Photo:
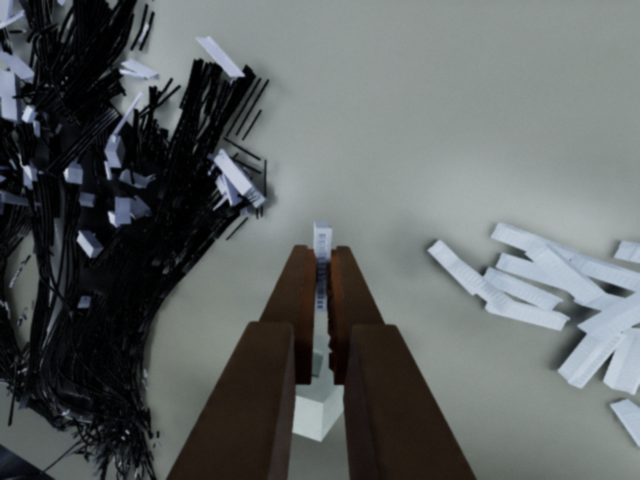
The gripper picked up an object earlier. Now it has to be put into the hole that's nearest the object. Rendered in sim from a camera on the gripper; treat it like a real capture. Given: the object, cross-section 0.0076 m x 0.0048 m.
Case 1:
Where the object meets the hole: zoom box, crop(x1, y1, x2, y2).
crop(200, 190, 410, 400)
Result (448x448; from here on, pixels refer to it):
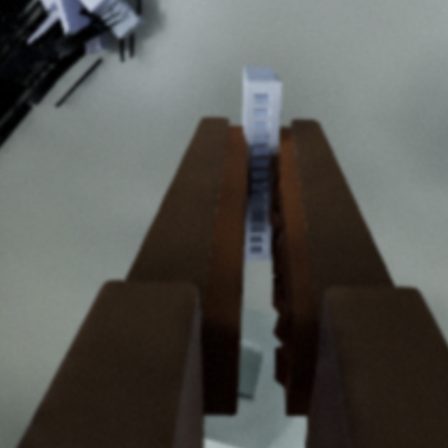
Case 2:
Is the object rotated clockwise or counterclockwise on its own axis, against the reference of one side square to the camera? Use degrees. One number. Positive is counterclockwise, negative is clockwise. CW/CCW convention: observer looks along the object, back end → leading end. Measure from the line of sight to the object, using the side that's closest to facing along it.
6
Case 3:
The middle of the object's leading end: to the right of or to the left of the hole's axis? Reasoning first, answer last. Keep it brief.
Leading end at [255, 245], hole at [239, 366]
Gap along the axis ≈ 33.0 mm
Pushed straight in, it lands at [251, 369]
Its miss has a component of 12.6 px right
Scale that way ≈ 4.91 px/mm
Offset = 12.6 / 4.91 = 2.6 mm
Answer: Right
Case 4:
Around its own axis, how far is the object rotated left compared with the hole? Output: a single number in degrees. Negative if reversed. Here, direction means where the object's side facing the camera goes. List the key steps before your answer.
Across its leading end, its midline runs from [241, 245] to [269, 244]
Matched to the hole, that would run from [242, 242] to [269, 247]
So it's rolled about 18° right
Answer: -18
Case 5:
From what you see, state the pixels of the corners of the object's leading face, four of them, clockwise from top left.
[240, 230], [267, 229], [272, 261], [242, 262]
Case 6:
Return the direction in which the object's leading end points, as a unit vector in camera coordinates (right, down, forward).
[-0.03, 0.91, 0.41]
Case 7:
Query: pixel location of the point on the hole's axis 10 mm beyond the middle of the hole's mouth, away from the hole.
[239, 333]
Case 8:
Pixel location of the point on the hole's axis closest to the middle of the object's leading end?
[240, 242]
